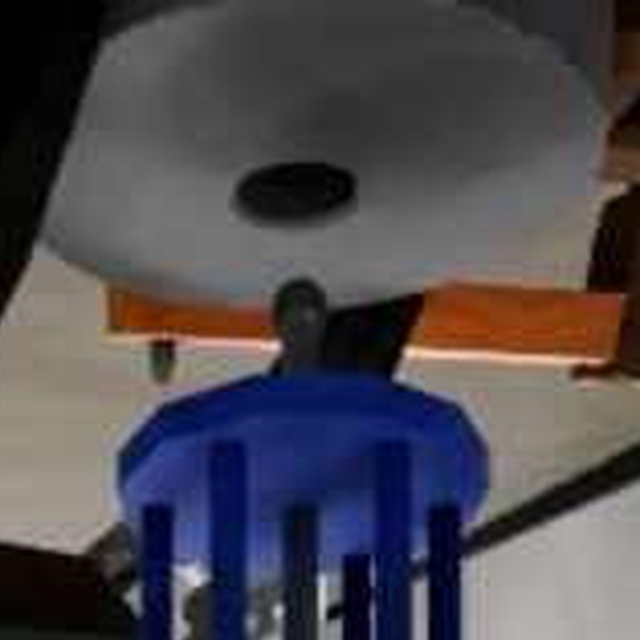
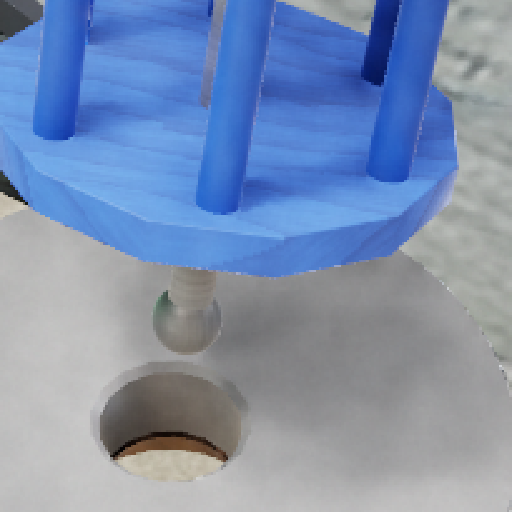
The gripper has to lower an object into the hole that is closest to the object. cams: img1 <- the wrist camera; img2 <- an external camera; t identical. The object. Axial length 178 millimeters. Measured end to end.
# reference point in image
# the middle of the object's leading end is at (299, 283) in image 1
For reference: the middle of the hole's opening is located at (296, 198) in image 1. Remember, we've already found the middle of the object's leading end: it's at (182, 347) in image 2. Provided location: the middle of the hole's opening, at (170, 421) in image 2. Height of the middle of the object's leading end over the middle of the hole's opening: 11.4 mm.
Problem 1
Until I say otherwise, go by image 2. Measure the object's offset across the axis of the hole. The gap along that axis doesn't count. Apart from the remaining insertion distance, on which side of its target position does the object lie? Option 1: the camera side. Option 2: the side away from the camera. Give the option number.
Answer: 2

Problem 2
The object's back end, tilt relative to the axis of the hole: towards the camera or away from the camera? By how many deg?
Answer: 12 degrees away

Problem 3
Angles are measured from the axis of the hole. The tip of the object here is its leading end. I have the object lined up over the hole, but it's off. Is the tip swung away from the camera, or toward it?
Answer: Toward the camera.

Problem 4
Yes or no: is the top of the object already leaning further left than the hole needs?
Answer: no
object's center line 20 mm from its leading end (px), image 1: (300, 424)
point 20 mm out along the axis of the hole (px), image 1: (296, 355)
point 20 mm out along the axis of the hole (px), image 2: (172, 303)
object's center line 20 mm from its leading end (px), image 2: (206, 199)
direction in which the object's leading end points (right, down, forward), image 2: [-0.09, 0.78, 0.62]
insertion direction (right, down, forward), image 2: [0.04, 0.64, 0.76]
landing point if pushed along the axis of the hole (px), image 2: (180, 413)
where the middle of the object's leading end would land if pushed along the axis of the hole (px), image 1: (299, 191)
